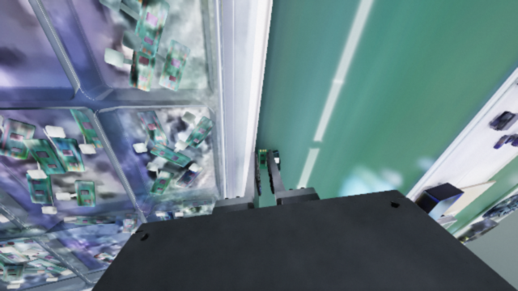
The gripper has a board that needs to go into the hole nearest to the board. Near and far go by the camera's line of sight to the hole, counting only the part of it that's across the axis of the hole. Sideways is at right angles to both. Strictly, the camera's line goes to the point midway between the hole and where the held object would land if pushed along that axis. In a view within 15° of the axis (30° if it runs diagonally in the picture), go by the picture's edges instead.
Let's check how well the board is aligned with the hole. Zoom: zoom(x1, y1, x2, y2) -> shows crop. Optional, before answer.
zoom(210, 100, 310, 200)
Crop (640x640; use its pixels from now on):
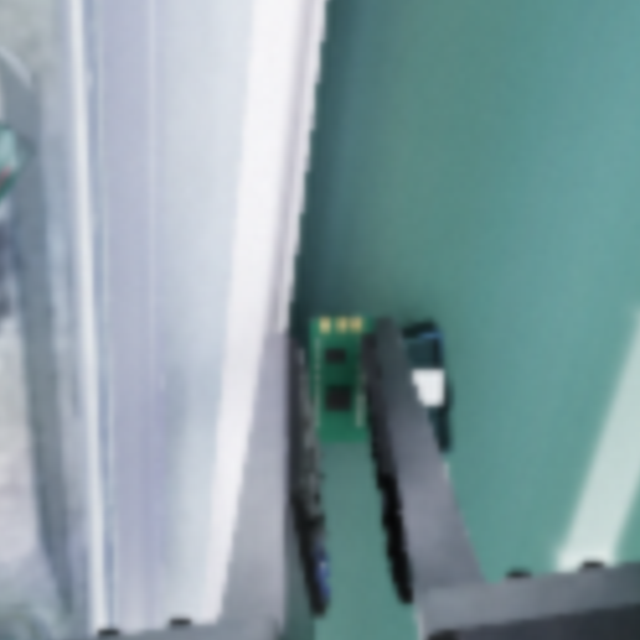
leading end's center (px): [339, 379]
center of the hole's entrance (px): [412, 404]
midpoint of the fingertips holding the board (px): [338, 388]
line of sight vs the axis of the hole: 45°
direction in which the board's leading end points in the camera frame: [-0.05, -0.58, 0.81]
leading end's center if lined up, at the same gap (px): [429, 434]

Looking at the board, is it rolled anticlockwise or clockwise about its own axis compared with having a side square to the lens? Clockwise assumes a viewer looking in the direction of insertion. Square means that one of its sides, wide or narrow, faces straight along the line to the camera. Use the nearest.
clockwise

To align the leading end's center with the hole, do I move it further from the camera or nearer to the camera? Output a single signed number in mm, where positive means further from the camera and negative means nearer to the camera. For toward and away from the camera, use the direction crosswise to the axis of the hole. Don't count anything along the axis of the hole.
+23.4

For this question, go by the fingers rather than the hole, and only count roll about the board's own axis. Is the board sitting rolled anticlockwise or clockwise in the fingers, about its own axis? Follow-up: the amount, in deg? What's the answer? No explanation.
clockwise, 9°

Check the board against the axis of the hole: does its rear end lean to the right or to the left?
left

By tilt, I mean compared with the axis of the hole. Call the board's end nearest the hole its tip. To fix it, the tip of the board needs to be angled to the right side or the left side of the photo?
It needs to be angled to the left side.
